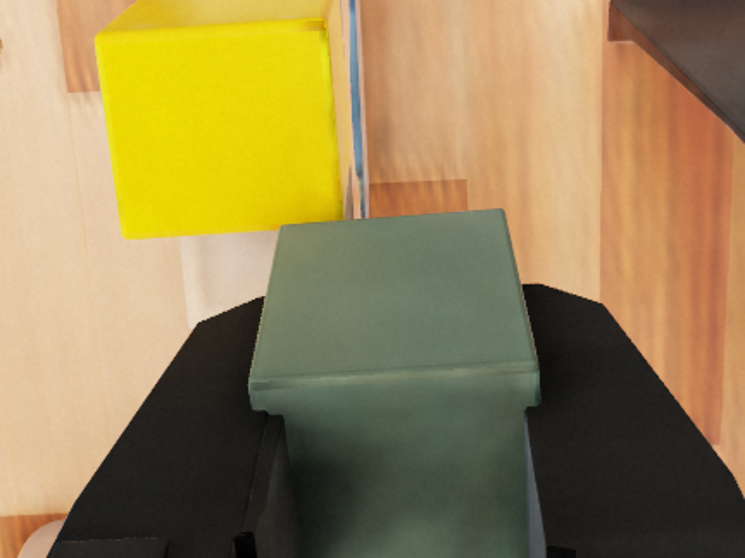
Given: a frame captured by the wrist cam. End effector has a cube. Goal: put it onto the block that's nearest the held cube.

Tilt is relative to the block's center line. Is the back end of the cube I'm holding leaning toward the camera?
No.

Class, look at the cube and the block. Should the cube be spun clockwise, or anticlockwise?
clockwise

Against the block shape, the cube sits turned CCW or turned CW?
CCW

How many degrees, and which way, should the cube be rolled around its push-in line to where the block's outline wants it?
2° clockwise.

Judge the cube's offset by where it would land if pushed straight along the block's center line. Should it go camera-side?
No.

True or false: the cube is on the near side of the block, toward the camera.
True

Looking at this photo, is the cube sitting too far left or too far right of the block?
It's sitting too far right.

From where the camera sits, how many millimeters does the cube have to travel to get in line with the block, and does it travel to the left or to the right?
20 mm, to the left
